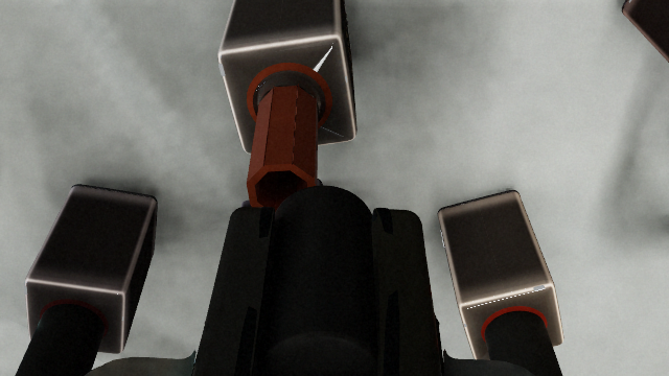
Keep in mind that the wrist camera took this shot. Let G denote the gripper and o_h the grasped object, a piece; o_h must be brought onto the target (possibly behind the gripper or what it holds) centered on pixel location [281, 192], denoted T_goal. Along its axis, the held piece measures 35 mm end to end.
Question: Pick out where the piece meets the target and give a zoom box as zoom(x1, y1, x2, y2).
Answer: zoom(130, 16, 490, 376)
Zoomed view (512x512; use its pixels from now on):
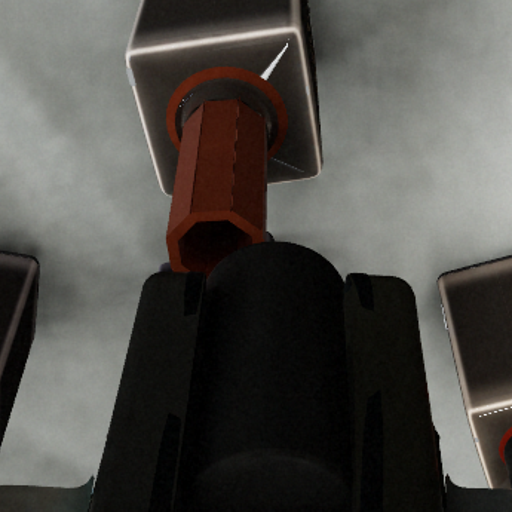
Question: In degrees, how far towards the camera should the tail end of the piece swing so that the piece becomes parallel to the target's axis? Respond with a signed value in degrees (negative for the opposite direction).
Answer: -7
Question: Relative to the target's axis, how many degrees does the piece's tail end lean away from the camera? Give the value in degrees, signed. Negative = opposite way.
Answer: -7
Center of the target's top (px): (216, 250)
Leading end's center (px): (274, 303)
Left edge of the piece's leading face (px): (201, 300)
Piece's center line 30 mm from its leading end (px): (273, 489)
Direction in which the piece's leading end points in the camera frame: [-0.01, -0.49, 0.87]
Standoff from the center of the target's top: 10.1 mm
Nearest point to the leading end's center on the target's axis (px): (211, 303)
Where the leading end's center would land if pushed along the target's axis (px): (275, 251)
